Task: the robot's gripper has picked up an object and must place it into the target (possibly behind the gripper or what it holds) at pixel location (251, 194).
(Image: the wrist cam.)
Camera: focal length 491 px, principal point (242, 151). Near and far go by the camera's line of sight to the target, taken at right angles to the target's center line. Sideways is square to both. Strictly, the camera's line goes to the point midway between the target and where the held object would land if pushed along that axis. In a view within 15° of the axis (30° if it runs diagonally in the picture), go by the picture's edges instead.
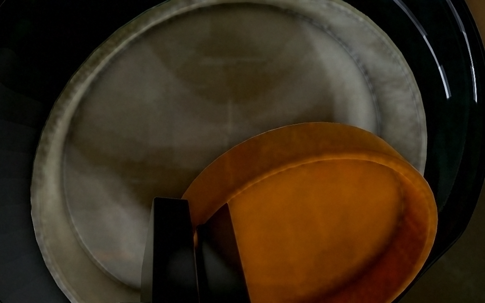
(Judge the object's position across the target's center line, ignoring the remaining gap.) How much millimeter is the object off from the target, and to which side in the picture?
3.5 mm to the right
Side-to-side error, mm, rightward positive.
3.5 mm
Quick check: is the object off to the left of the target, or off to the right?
It's off to the right.
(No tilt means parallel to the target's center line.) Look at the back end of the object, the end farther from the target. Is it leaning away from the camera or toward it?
Away
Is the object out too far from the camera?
Yes
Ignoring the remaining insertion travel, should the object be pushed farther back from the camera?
No.
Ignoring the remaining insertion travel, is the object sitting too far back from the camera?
Yes.
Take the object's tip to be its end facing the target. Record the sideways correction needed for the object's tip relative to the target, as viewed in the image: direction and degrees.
Left, 8°
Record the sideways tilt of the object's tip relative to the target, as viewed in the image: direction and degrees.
Right, 8°
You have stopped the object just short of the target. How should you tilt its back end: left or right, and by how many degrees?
Right, 8°
